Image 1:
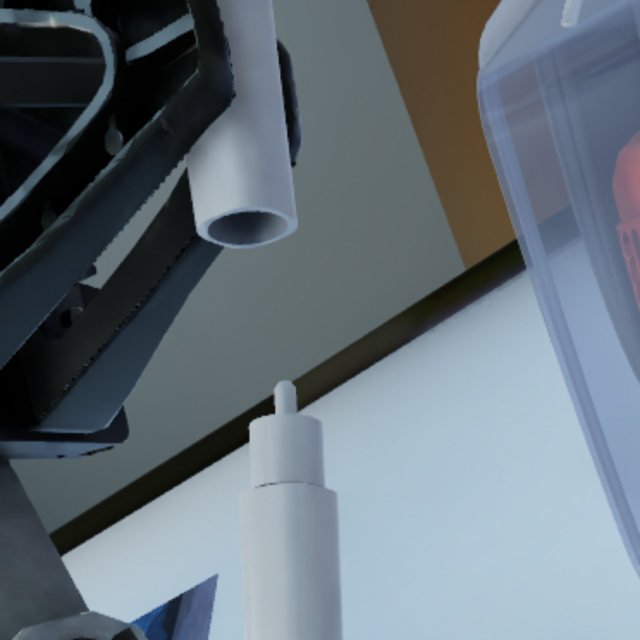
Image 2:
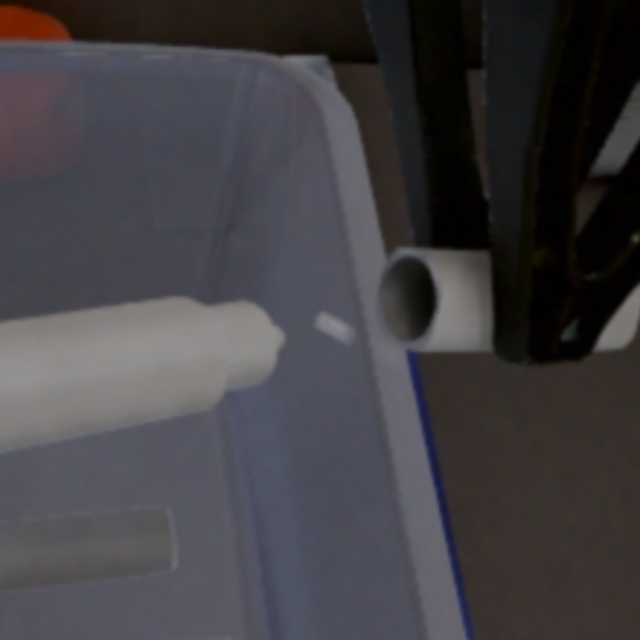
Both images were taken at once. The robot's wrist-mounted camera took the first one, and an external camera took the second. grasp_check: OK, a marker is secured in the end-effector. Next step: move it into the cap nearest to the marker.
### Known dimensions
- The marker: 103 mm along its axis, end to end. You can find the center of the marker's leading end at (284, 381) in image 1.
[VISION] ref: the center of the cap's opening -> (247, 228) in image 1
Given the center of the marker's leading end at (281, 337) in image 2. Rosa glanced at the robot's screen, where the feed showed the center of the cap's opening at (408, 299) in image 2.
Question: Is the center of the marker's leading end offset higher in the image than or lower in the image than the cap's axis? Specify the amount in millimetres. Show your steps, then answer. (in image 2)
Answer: Leading end at (281, 337), cap at (408, 299)
Gap along the axis ≈ 20.5 mm
Pushed straight in, it lands at (411, 338)
Its miss has a component of 39.1 px toward the bottom of the picture
Scale that way ≈ 7.8 px/mm
Offset = 39.1 / 7.8 = 5.0 mm
Final answer: Lower, 5.0 mm
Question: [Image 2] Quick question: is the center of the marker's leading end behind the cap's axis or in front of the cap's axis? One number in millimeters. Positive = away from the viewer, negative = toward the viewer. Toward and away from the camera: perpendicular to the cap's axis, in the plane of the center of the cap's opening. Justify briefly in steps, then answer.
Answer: Image 2: leading end at (281, 337), cap at (408, 299)
Image 1: leading end at (284, 381), cap at (247, 228)
Let g be the gap along the axis, d the offset away from image 2's camera, and s the offset downward in image 2
s ≈ 5.0 mm
In image 2 it looks 15.4 mm out along the axis: 0.77 g + 0.63 d - 0.01 s = 15.4
In image 1 it looks 2.3 mm across the axis (right is positive): 0.82 d + 0.57 s = 2.3
Solving: g = 20.6 mm, d = -0.7 mm
Final answer: -0.7
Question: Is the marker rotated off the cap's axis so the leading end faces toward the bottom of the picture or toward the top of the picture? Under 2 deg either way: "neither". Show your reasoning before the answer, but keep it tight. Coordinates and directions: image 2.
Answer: Leading end at (281, 337)
30 mm back along its center line: (99, 369)
If it were straight, that would be at (66, 335)
The difference has a component of 32.7 px toward the bottom of the picture
At about 8.91 px/mm, that's 32.7 / 8.91 = 3.7 mm
Its tail end leans asin(3.7 / 30) = 7° that way, so its leading end points toward the top of the picture
Final answer: Up
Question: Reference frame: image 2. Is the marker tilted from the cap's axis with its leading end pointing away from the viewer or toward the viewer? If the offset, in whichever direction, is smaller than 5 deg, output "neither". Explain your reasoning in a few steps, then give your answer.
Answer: Leading end at (281, 337)
30 mm back along its center line: (99, 369)
If it were straight, that would be at (66, 335)
The difference has a component of 27.2 px toward the viewer
At about 4.55 px/mm, that's 27.2 / 4.55 = 6.0 mm
Its tail end leans asin(6.0 / 30) = 12° that way, so its leading end points away from the viewer
Final answer: Away
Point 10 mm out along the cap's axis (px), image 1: (258, 308)
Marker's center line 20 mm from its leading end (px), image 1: (290, 525)
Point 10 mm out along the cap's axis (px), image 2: (346, 297)
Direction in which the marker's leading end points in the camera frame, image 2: [0.65, -0.11, 0.75]
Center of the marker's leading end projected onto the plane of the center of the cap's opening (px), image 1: (263, 213)
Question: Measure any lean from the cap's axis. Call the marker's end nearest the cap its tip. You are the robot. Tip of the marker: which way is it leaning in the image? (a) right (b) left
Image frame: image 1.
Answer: a
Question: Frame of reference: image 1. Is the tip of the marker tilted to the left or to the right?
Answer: The tip is tilted to the right.
